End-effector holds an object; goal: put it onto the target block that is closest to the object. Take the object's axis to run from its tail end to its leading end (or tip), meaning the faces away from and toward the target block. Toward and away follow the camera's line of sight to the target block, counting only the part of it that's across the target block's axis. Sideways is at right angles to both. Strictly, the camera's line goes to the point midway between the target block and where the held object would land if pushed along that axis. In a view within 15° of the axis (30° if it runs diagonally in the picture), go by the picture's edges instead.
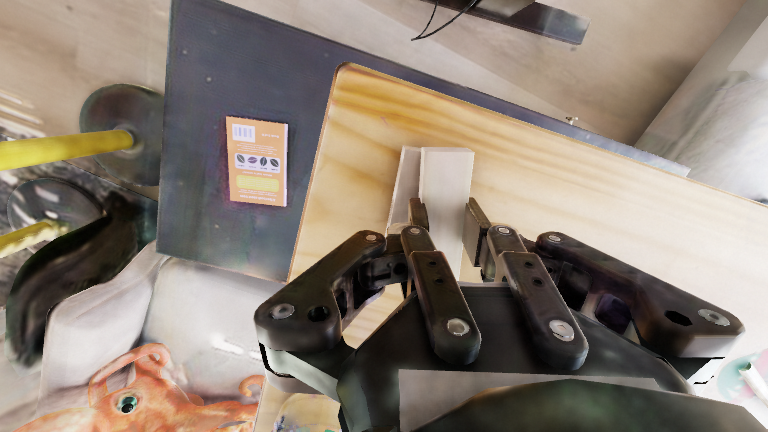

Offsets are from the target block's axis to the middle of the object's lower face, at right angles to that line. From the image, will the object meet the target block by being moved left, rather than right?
Yes
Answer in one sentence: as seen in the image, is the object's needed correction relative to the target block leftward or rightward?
Its needed correction is leftward.
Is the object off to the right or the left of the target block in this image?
The right
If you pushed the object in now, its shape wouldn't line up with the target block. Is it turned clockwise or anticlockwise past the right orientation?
It's turned anticlockwise past it.
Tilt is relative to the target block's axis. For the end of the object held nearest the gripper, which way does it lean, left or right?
left
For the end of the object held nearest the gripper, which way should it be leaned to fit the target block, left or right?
right
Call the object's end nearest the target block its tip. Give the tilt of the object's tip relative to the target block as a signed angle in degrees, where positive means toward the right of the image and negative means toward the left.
+2°
